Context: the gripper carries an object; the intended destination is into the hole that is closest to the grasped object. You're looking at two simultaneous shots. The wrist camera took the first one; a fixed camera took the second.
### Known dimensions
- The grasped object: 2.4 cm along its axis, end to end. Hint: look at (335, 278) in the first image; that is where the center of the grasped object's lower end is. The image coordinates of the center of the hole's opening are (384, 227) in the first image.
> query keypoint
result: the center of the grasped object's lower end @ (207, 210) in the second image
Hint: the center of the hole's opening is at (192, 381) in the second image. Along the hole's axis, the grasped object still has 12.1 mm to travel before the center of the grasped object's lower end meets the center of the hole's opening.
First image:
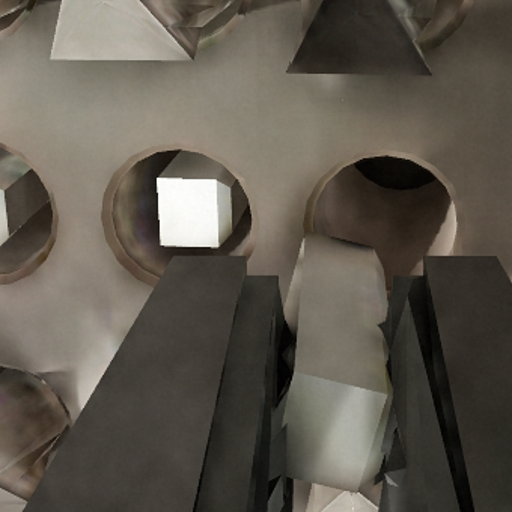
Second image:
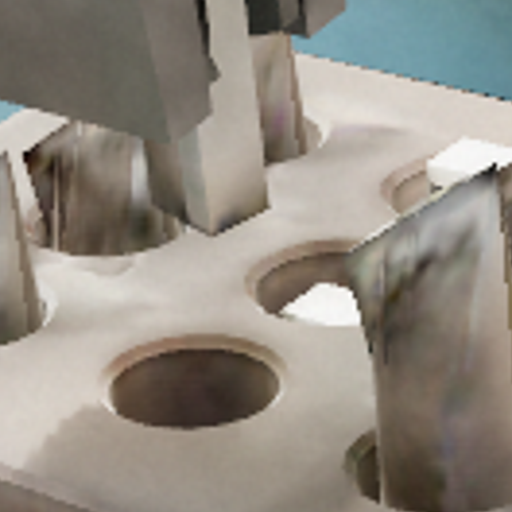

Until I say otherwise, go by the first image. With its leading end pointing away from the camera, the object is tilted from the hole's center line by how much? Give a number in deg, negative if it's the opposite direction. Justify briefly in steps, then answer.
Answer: Leading end at (335, 278)
20 mm back along its center line: (334, 404)
If it were straight, that would be at (298, 413)
The difference has a component of 15.8 px nearer to the camera
At about 16.0 px/mm, that's 15.8 / 16.0 = 1.0 mm
Its tail end leans asin(1.0 / 20) = 3° that way, so its leading end points further from the camera
Answer: 3
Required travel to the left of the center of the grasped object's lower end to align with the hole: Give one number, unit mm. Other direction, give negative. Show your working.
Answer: Leading end at (335, 278), hole at (384, 227)
Gap along the axis ≈ 12.1 mm
Pushed straight in, it lands at (350, 222)
Its miss has a component of 33.9 px to the left
Scale that way ≈ 12.24 px/mm
Offset = 33.9 / 12.24 = 2.8 mm
Answer: -2.8
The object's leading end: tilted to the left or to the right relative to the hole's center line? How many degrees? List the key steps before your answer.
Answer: Leading end at (335, 278)
20 mm back along its center line: (334, 404)
If it were straight, that would be at (298, 413)
The difference has a component of 33.0 px to the right
At about 18.07 px/mm, that's 33.0 / 18.07 = 1.8 mm
Its tail end leans asin(1.8 / 20) = 5° that way, so its leading end points to the left
Answer: 5 degrees left
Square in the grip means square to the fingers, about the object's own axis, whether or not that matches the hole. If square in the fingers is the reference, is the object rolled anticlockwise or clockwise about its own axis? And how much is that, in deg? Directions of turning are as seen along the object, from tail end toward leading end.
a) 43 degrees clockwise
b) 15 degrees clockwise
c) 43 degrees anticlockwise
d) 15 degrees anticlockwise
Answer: b
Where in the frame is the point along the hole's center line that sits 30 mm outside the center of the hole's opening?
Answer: (352, 402)
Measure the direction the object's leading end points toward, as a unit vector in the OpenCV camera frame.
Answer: [-0.02, -0.29, 0.96]
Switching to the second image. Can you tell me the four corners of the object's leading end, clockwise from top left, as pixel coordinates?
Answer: (144, 211), (213, 177), (270, 208), (200, 244)
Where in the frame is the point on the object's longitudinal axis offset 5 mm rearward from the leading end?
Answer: (198, 147)
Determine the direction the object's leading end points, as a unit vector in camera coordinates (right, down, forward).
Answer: [0.21, 0.86, 0.46]
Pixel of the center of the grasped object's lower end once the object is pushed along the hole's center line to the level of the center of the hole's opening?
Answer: (220, 365)
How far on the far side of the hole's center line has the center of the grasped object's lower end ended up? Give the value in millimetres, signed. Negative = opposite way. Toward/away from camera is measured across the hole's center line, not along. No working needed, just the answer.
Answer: 2.0
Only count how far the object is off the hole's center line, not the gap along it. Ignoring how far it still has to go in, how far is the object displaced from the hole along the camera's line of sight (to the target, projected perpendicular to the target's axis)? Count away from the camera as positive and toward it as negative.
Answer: +2.0 mm
